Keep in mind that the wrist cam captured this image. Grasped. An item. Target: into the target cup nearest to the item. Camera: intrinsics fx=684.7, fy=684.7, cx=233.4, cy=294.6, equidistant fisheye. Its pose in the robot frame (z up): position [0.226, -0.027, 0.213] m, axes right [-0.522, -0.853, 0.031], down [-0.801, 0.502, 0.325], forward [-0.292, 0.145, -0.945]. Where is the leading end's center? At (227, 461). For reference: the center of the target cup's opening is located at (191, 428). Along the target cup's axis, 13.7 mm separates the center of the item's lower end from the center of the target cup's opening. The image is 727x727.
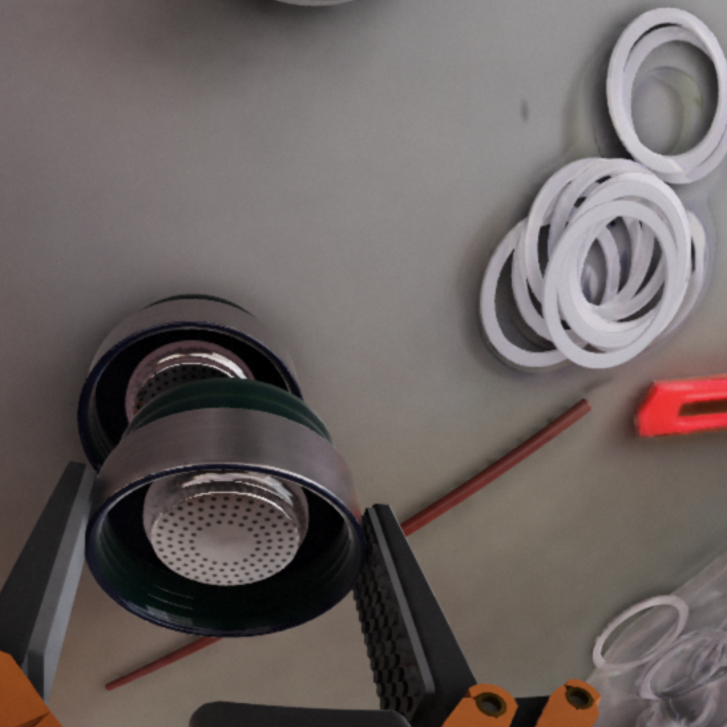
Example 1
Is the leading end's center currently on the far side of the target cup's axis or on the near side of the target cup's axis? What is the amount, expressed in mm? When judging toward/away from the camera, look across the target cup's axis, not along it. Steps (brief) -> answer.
Leading end at (227, 461), target cup at (191, 428)
Gap along the axis ≈ 13.7 mm
Pushed straight in, it lands at (226, 436)
Its miss has a component of 7.6 px to the far side
Scale that way ≈ 2.89 px/mm
Offset = 7.6 / 2.89 = 2.6 mm
So: Far side, 2.6 mm
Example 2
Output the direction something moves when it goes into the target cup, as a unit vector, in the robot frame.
[0.00, 0.00, -1.00]
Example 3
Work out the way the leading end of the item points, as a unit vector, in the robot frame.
[0.13, -0.13, -0.98]
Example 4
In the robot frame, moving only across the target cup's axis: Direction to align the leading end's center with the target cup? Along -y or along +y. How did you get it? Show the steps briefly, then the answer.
Move right ≈ -10.4 mm, along [-0.54, -0.84, 0.00]
Move to the far side ≈ -2.6 mm, along [-0.84, 0.54, 0.00]
y: -10.4 × -0.84 + -2.6 × 0.54 = 7.3 mm
So: +y
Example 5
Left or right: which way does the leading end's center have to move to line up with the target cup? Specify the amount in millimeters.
Left, 10.4 mm
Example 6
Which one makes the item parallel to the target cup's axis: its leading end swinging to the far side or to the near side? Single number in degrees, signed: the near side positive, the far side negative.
-11
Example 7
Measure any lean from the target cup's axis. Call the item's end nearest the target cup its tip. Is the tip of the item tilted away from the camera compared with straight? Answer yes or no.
no
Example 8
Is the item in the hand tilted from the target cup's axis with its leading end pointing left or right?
Right
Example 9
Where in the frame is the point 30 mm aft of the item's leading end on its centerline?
(225, 543)
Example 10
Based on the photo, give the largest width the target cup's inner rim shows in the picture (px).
217 px
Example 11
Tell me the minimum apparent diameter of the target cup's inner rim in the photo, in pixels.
187 px
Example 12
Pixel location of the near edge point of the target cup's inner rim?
(190, 326)
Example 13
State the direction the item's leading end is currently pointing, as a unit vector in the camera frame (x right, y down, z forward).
[0.01, -0.49, 0.87]
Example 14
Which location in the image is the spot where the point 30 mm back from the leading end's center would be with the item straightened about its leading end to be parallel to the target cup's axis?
(230, 527)
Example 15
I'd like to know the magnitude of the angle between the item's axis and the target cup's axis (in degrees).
11 deg
